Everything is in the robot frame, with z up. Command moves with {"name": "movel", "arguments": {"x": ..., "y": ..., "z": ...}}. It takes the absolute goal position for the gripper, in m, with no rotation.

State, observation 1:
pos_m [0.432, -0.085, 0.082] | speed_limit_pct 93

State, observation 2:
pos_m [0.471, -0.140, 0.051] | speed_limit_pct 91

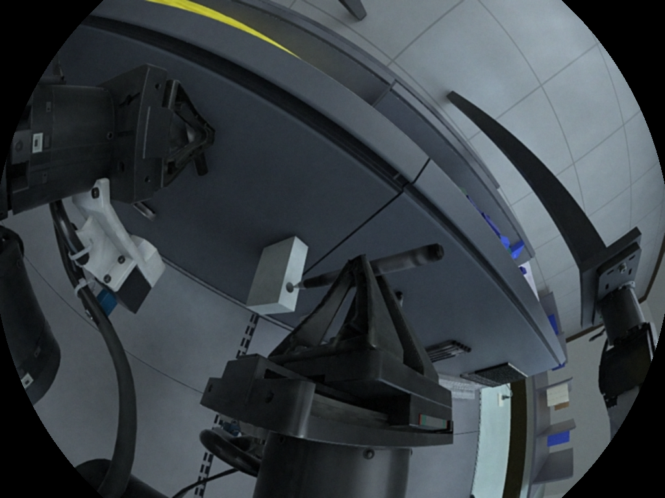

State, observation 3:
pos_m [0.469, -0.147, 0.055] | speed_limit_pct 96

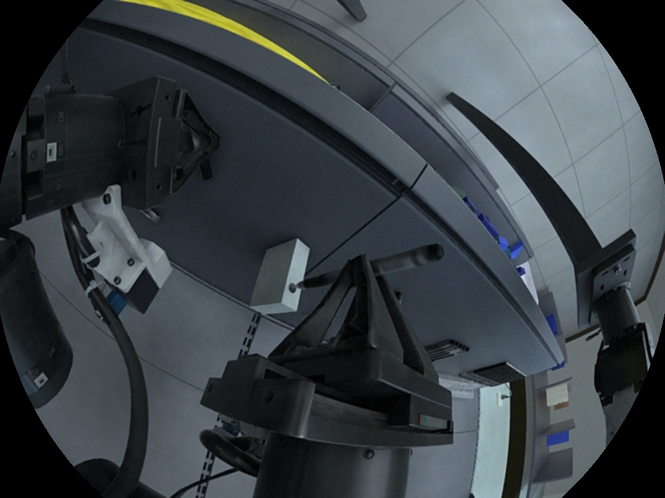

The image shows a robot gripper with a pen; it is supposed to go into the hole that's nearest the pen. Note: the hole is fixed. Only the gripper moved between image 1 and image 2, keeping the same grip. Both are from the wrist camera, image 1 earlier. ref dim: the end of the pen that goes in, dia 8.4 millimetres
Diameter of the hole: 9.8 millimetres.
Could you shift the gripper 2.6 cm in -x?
{"name": "movel", "arguments": {"x": 0.443, "y": -0.147, "z": 0.055}}
